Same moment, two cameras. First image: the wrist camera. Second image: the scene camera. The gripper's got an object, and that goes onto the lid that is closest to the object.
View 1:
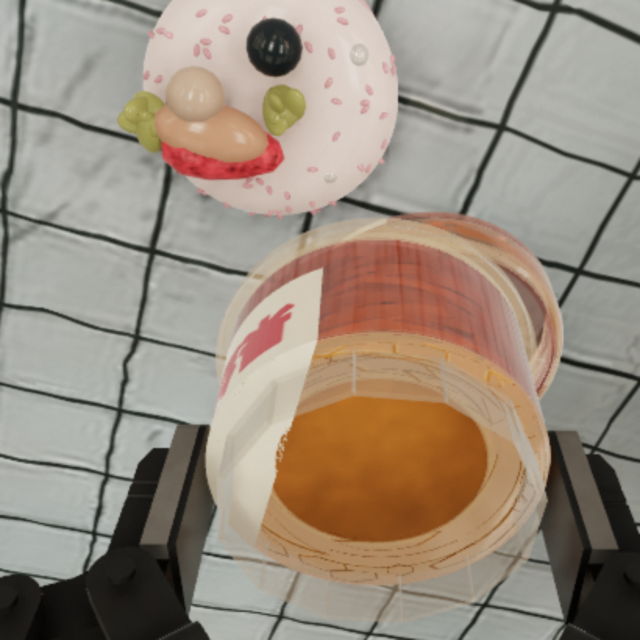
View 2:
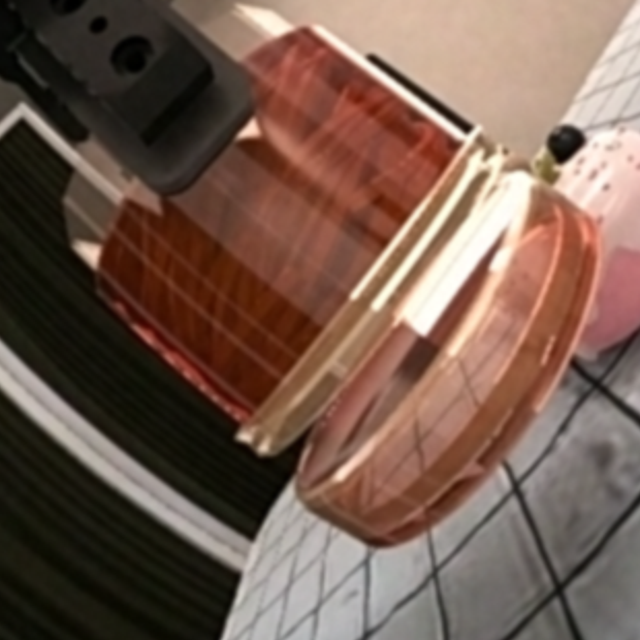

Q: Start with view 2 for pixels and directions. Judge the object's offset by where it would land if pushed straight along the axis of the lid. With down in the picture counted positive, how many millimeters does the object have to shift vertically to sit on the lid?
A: 2.1 mm
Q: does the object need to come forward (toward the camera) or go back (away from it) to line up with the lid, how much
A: forward, 15.6 mm
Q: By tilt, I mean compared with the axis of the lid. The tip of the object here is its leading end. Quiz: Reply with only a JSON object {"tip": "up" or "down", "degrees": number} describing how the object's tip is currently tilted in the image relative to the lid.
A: {"tip": "down", "degrees": 3}
